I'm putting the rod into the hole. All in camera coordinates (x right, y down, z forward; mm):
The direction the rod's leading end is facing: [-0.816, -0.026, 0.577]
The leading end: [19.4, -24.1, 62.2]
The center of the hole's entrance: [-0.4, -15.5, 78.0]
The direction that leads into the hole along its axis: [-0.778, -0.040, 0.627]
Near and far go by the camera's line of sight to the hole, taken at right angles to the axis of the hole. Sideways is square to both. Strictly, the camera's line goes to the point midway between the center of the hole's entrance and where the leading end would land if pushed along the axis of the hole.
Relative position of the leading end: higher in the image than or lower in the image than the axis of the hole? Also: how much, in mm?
9.2 mm higher
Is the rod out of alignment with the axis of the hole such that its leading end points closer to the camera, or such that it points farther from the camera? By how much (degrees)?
3.7 deg closer
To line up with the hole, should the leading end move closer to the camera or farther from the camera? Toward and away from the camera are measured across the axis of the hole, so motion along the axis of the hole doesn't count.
closer
